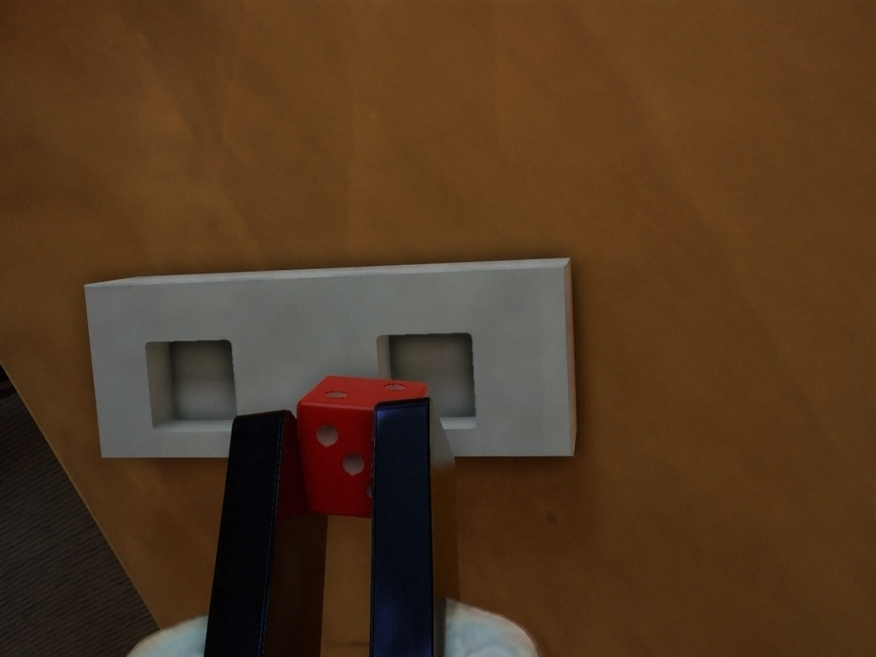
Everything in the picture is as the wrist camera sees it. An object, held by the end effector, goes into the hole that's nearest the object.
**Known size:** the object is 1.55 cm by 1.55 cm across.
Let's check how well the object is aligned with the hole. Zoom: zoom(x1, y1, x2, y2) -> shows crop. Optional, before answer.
zoom(280, 280, 530, 530)
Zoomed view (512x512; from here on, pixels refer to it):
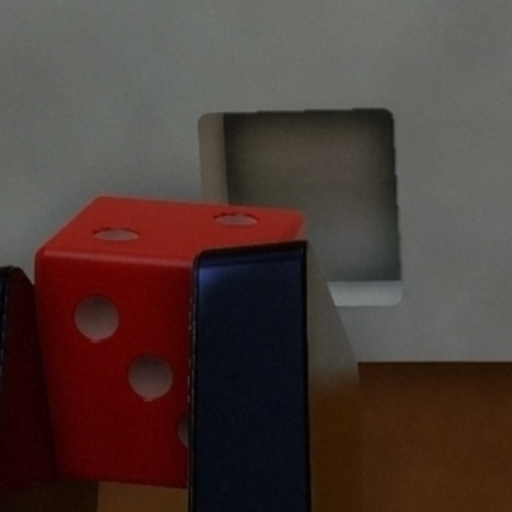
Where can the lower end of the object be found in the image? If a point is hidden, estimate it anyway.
(195, 305)
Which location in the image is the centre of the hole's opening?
(299, 208)
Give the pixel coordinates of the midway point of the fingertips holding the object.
(147, 322)
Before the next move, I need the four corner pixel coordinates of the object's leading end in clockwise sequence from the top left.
(92, 192), (307, 208), (298, 418), (87, 399)
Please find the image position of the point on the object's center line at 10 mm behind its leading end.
(166, 348)
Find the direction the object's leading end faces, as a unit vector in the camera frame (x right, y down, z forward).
[0.13, -0.18, 0.98]
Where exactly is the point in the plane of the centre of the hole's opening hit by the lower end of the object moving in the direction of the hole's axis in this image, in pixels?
(278, 225)
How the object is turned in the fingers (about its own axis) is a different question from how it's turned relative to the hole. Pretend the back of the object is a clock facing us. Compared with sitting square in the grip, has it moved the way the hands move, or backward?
It has moved the way the hands move, 9.6°.
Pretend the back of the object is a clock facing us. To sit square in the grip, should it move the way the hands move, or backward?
It should move backward, 9.6°.
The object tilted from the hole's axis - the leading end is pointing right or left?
Left
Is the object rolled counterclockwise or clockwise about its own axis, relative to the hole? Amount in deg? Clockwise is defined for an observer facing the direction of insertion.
6.2° clockwise
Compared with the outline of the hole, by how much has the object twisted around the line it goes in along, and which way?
Clockwise, 6.2°.
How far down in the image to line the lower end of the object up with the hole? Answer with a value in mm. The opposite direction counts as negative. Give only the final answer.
-1.5
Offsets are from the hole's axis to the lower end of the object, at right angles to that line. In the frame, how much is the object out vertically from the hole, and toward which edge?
1.5 mm, toward the bottom edge
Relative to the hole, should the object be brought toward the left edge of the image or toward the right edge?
It should be brought toward the right edge.
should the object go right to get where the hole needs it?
yes
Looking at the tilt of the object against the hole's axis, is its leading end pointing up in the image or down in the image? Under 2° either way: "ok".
Up
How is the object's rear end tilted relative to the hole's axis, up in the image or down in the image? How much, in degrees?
2.5° down
